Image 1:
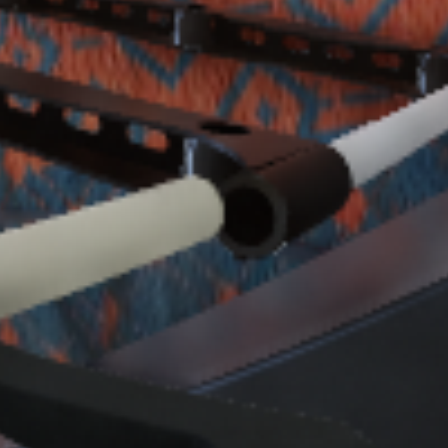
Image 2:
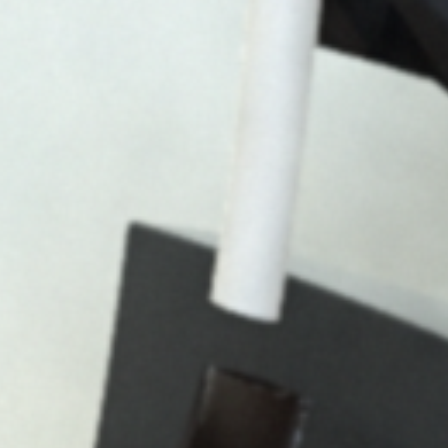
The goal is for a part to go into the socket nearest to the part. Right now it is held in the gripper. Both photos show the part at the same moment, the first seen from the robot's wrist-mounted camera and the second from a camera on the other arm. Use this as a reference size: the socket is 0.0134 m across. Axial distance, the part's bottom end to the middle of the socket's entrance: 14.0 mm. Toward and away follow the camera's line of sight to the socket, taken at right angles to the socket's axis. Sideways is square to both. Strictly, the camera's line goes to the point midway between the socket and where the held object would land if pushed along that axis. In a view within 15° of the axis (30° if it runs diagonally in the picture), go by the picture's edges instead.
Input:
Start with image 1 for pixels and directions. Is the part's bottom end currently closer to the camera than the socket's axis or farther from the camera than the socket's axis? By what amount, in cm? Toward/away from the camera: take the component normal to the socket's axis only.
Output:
0.12 cm farther
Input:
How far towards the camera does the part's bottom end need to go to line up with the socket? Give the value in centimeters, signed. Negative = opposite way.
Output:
0.12
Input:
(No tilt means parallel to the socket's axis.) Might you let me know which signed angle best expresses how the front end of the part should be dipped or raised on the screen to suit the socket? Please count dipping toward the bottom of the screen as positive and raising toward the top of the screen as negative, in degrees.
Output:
-2.1°
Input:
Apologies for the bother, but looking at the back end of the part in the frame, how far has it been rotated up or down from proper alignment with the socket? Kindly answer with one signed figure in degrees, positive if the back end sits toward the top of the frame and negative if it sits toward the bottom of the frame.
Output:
+2.1°
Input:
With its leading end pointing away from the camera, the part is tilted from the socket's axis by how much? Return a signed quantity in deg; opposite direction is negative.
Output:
-4.5
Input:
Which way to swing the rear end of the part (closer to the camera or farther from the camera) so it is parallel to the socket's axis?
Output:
Closer
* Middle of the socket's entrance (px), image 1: (247, 216)
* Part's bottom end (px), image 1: (196, 208)
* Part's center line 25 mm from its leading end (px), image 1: (113, 237)
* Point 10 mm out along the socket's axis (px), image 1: (223, 228)
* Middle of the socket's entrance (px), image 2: (255, 382)
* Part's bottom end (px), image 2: (244, 308)
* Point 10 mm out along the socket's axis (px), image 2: (264, 333)
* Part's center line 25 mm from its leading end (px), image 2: (263, 184)
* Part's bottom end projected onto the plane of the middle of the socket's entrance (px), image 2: (233, 377)
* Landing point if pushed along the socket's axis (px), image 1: (230, 192)
